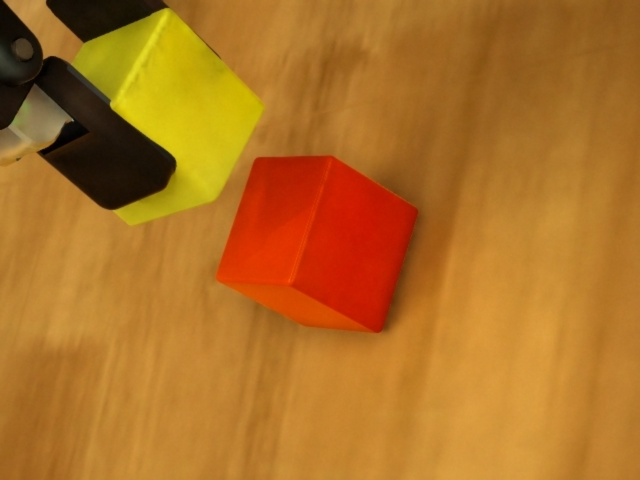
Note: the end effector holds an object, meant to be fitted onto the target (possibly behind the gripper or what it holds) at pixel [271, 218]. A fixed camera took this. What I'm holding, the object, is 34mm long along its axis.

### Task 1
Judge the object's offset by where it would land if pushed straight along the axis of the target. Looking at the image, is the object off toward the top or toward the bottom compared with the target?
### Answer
It's off toward the top of the image.
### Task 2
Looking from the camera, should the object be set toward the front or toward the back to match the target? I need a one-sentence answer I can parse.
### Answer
It should be set toward the front.
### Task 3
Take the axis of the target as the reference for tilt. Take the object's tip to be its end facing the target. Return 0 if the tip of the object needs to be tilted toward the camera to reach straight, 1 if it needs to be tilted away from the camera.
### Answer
1
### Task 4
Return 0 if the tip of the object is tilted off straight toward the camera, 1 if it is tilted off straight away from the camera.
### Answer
0
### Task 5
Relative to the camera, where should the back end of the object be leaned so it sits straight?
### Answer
Toward the camera
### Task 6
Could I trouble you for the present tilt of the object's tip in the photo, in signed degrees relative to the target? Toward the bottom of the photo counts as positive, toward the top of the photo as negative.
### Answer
+12.7°
